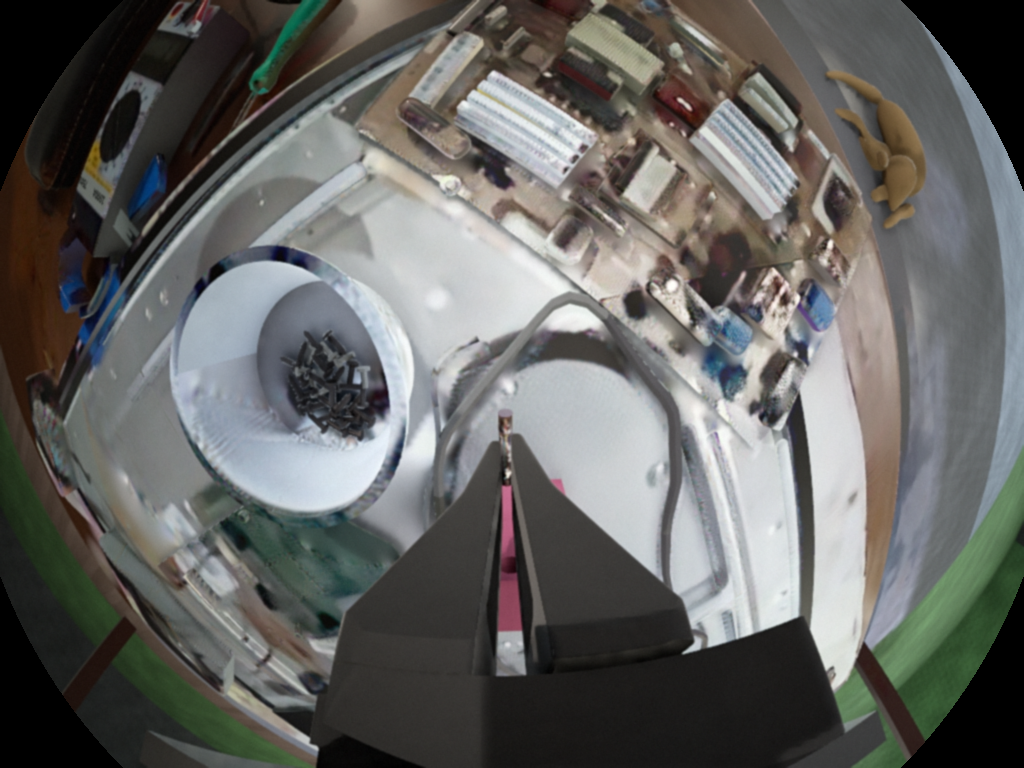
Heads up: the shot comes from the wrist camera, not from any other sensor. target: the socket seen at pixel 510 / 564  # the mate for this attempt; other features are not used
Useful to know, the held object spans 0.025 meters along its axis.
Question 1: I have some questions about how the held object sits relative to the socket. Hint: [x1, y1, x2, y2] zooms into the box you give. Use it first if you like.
[380, 370, 630, 620]
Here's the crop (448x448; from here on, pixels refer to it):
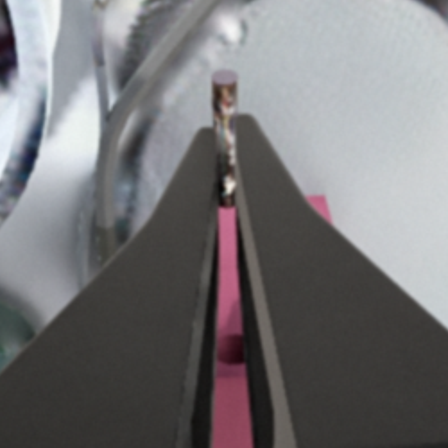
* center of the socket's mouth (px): [234, 349]
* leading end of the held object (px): [227, 200]
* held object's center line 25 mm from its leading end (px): [221, 78]
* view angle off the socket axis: 47°
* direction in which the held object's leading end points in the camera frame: [0.03, 0.91, 0.42]
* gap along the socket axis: 29 mm
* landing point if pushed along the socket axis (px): [232, 322]
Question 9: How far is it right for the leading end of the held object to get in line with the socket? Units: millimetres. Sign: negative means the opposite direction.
0
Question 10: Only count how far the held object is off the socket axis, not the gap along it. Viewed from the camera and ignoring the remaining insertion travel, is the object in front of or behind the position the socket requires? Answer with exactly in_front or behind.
behind
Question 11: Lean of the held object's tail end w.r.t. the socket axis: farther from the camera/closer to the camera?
closer
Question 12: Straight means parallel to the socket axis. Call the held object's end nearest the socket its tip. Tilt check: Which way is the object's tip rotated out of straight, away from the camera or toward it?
The tip is rotated 9° away from the camera.
